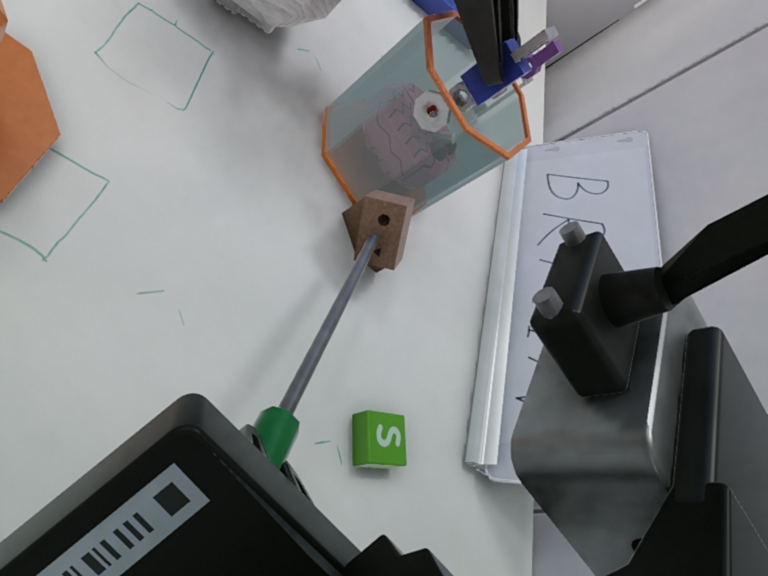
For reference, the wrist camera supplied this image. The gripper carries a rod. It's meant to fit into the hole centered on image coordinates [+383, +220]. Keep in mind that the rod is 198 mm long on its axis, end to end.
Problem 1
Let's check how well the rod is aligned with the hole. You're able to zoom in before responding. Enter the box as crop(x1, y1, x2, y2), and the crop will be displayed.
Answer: crop(320, 190, 420, 290)
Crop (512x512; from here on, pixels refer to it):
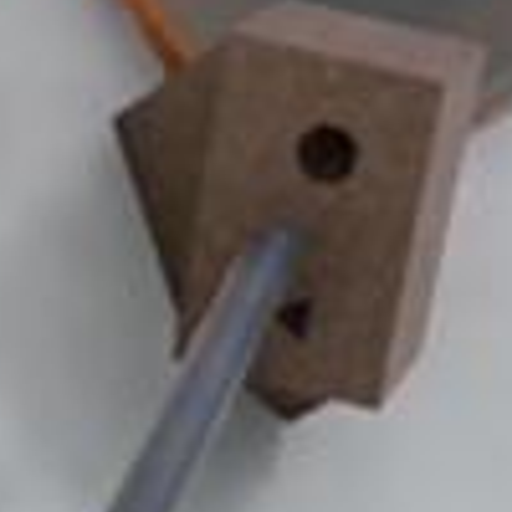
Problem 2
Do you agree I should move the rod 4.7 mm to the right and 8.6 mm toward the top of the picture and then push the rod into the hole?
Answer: No. Tilt the rod's tail end 14.6° toward the top of the picture, pivoting on its leading end. Then make that move, and push it straight in.
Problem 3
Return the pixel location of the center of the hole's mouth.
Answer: [326, 154]
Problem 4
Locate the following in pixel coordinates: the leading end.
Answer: [285, 226]
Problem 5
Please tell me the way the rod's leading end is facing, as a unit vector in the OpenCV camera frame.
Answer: [0.21, -0.52, 0.82]
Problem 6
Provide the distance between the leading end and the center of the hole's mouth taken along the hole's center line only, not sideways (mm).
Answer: 0.6
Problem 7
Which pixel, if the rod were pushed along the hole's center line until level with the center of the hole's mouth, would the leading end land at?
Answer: [287, 225]
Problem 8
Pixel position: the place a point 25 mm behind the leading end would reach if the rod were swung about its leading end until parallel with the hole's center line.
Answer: [232, 273]
